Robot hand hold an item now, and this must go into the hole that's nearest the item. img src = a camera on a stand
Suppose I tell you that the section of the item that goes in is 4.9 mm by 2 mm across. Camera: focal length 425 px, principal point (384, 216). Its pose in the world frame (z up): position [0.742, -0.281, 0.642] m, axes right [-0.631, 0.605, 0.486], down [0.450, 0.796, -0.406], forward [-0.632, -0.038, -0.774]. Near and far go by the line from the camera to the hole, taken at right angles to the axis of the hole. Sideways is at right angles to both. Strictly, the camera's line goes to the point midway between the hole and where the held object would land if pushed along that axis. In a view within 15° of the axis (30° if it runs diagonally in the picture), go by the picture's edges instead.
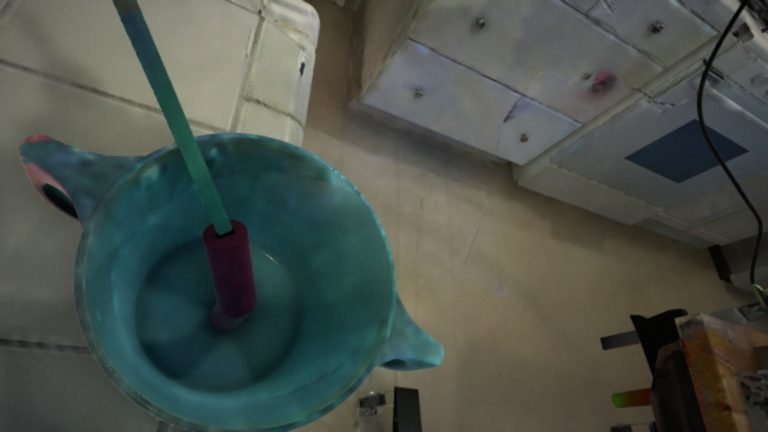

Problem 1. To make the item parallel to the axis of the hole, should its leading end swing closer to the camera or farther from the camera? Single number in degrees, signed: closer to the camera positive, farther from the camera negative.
-9
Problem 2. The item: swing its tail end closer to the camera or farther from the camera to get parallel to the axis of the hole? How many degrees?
9° closer
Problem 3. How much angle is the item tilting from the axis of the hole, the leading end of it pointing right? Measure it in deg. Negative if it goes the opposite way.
10
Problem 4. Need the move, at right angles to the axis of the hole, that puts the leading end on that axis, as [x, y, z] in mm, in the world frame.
[0.1, -0.2, -0.1]
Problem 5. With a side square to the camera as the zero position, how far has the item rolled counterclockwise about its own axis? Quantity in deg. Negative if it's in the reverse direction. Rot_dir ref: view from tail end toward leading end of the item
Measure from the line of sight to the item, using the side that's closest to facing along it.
4
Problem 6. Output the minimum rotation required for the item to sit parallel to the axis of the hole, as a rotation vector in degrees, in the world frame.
[-13, -4, -3]
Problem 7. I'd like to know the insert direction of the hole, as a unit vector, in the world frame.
[0.00, 0.51, -0.86]
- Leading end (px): (225, 232)
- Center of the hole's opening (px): (225, 233)
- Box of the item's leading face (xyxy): [217, 228, 232, 235]
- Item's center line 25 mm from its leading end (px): (196, 164)
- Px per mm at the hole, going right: 3.3
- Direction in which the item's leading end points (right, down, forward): [0.12, 0.80, 0.58]
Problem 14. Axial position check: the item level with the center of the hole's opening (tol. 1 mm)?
Yes
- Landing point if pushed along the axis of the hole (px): (225, 233)
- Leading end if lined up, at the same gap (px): (224, 231)
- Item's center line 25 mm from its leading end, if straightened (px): (213, 167)
